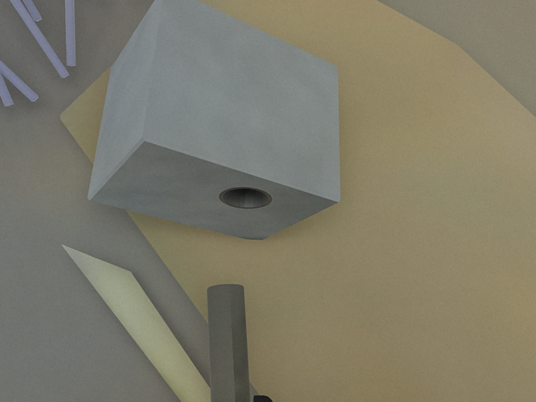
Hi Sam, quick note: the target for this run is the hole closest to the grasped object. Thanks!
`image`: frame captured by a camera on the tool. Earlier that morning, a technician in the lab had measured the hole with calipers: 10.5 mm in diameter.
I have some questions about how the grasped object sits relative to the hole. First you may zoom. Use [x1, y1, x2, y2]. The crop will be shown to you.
[20, 82, 340, 402]
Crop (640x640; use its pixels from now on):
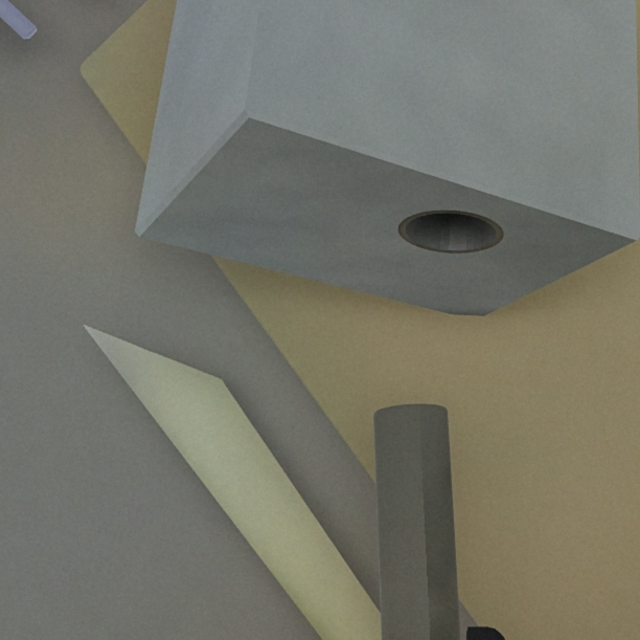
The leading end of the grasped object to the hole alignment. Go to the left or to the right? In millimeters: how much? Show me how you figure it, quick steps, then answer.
Leading end at (410, 409), hole at (450, 232)
Gap along the axis ≈ 21.0 mm
Pushed straight in, it lands at (422, 232)
Its miss has a component of 28.5 px to the left
Scale that way ≈ 8.68 px/mm
Offset = 28.5 / 8.68 = 3.3 mm
So: Right, 3.3 mm
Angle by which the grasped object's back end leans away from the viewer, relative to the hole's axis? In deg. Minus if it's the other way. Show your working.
If it were straight, the grasped object would be seen about 75° from end-on
It's seen about 80° from end-on
Its back end leans 80 - 75 = 5° away from the viewer, so its leading end points toward the viewer
So: 5
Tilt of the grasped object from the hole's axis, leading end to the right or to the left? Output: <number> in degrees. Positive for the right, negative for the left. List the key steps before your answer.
Leading end at (410, 409)
20 mm back along its center line: (419, 605)
If it were straight, that would be at (397, 604)
The difference has a component of 22.4 px to the right
At about 9.89 px/mm, that's 22.4 / 9.89 = 2.3 mm
Its back end leans asin(2.3 / 20) = 7° that way, so its leading end points to the left
So: -7
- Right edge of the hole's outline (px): (496, 235)
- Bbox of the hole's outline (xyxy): [405, 213, 496, 250]
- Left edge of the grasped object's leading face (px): (373, 412)
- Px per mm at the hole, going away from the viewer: 3.5
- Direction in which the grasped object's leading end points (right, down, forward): [-0.07, -0.95, 0.32]
